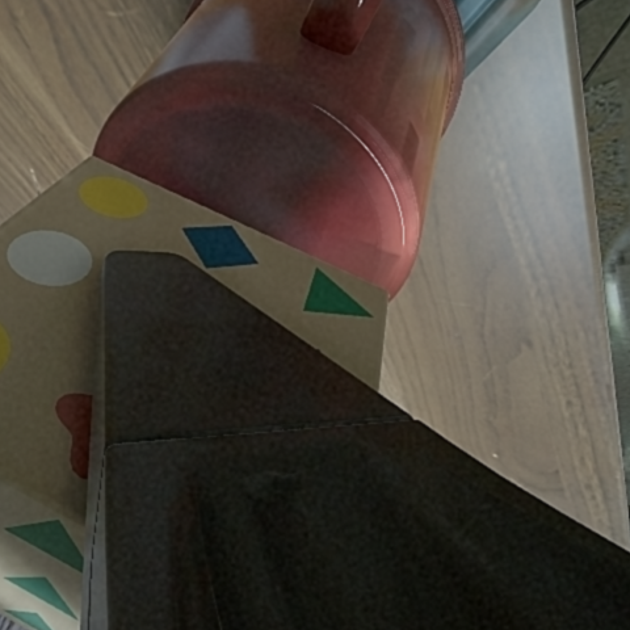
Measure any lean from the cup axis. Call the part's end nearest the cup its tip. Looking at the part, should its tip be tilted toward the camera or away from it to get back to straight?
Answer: toward
